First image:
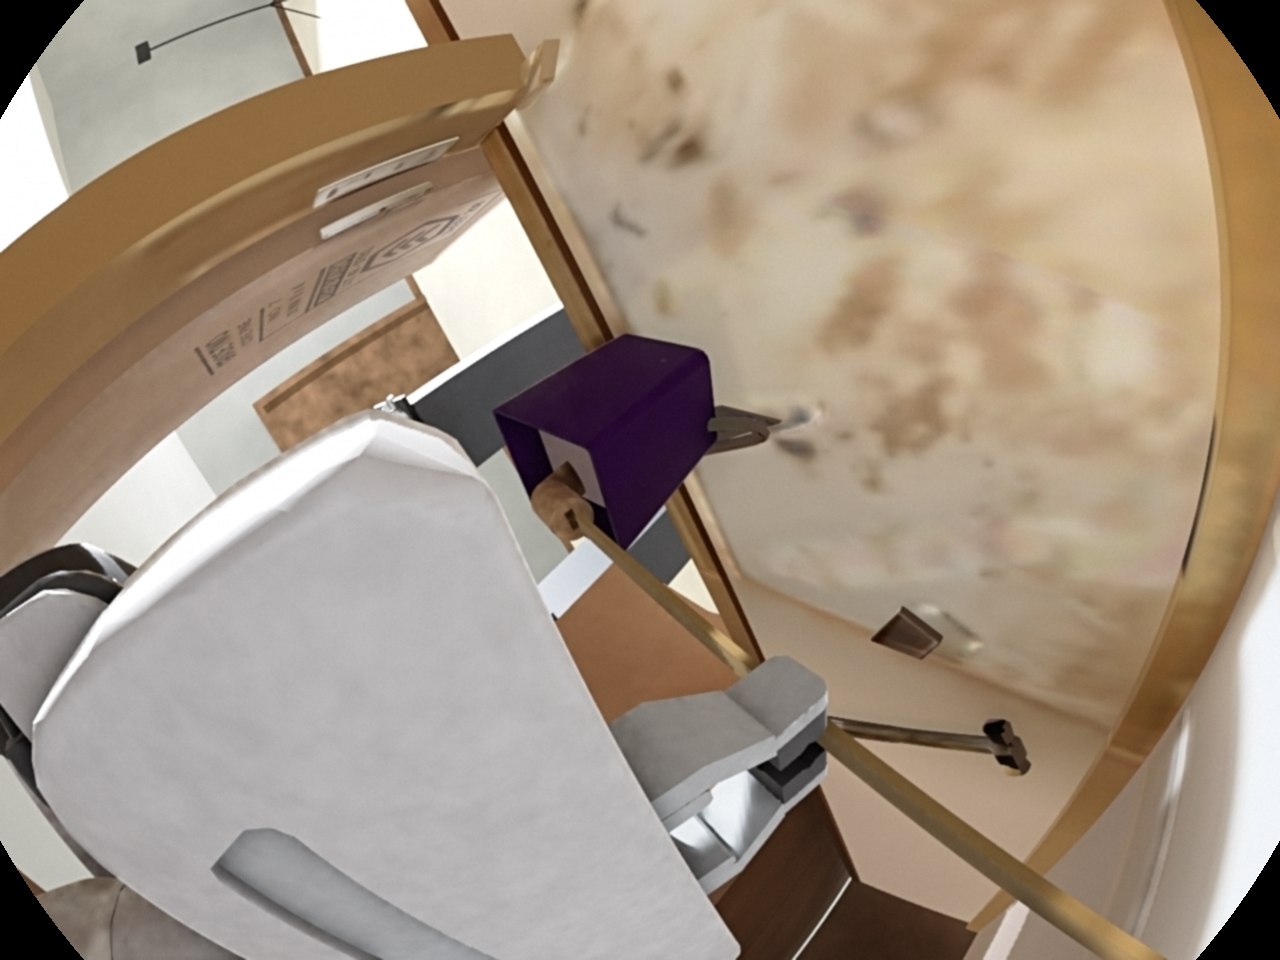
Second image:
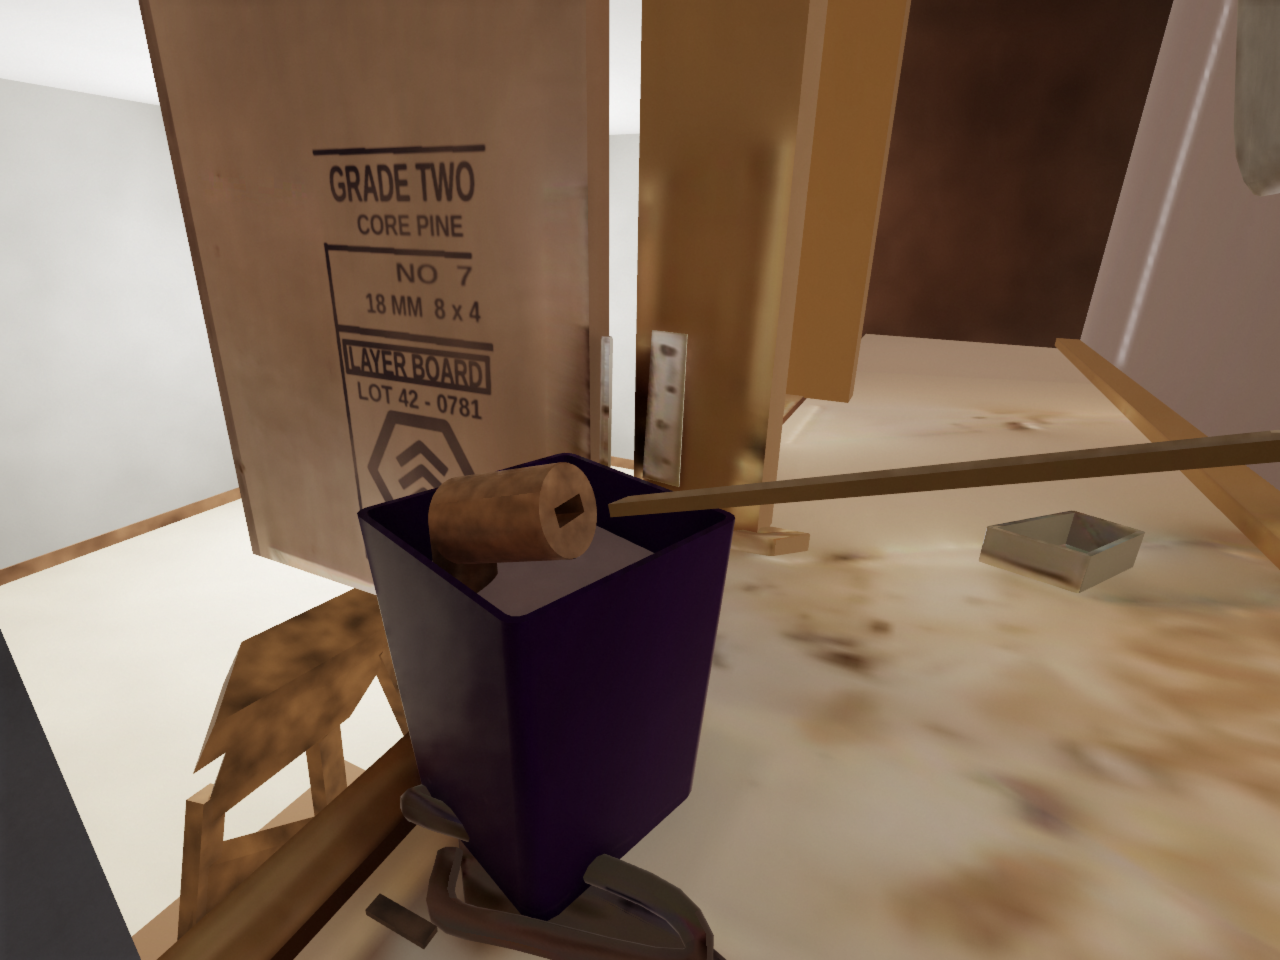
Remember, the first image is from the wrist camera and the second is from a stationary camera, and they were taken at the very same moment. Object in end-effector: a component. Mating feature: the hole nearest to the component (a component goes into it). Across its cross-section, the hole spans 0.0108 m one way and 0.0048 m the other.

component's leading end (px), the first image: (580,522)
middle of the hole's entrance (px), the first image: (572,519)
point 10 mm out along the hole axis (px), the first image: (580,526)
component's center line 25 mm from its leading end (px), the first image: (602,541)
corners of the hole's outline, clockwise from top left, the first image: (563,513), (571,508), (581,525), (573,530)
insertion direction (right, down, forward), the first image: [-0.46, -0.25, 0.85]
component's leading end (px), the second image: (619,506)
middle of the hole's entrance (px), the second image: (569,510)
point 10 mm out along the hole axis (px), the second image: (605,507)
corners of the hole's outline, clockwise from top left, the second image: (554,508), (579,493), (584,511), (559,528)
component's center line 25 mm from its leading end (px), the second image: (719,497)
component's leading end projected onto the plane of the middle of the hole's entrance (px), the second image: (577,510)
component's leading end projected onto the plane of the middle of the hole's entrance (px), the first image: (571,514)
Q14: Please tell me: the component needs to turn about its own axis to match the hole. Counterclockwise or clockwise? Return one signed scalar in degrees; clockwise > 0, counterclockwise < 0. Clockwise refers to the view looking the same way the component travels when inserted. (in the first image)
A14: -8
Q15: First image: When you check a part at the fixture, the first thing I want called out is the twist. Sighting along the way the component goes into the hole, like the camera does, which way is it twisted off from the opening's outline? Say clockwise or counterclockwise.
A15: clockwise
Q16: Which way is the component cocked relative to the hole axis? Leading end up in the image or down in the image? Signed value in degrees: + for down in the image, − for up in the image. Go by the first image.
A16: -1
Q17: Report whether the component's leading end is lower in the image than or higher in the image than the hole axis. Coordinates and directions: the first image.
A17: higher
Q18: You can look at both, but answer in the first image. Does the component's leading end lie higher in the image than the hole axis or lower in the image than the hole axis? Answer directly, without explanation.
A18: higher
